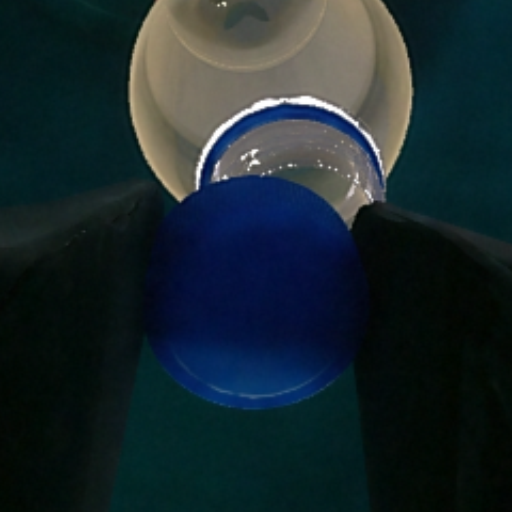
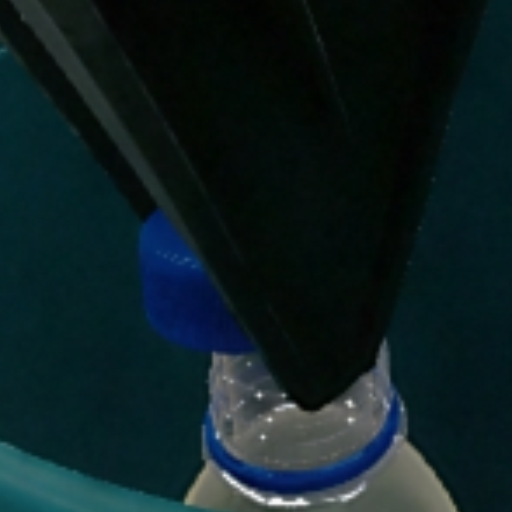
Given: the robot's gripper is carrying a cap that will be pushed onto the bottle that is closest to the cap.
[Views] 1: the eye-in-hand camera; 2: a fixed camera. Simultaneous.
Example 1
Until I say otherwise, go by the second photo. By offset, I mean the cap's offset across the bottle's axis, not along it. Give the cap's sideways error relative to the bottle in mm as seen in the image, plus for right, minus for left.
-6.2 mm

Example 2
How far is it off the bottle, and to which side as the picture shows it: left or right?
6.2 mm to the left

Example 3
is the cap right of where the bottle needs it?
no

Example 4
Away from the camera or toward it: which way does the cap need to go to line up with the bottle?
toward

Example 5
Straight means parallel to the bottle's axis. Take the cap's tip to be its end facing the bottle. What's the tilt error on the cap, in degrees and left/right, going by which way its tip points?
4° left

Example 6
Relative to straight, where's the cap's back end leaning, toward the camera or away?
It's leaning away from the camera.

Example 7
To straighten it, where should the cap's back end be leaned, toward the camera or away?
It should be leaned toward the camera.

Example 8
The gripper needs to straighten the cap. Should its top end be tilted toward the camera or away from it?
toward
